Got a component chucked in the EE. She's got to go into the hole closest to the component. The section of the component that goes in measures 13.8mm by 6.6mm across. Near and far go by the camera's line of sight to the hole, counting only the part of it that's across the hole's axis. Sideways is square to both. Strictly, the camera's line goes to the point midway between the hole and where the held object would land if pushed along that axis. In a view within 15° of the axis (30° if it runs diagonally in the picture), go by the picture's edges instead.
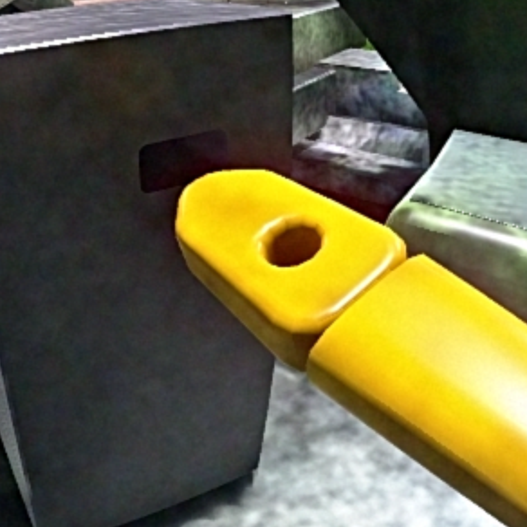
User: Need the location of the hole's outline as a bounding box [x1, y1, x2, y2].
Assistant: [137, 127, 226, 195]
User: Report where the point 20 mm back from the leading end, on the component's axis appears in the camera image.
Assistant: (316, 280)
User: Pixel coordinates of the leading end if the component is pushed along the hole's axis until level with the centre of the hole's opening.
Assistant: (138, 156)
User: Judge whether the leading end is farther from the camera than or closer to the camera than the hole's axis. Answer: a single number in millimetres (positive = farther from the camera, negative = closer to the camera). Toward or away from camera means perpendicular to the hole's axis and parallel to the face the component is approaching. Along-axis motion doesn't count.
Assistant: -7
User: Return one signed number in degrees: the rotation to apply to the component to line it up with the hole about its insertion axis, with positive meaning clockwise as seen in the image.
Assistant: 19.2
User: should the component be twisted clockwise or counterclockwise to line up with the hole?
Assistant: clockwise
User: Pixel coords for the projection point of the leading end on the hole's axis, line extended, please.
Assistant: (251, 202)
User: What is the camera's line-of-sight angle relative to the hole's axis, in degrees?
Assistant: 35.2
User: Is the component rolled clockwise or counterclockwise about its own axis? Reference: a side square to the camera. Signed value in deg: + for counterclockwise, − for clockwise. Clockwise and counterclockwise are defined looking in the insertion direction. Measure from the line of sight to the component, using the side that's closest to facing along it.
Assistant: -28.6
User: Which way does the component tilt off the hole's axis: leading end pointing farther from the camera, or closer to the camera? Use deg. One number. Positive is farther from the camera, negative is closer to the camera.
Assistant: -0.9
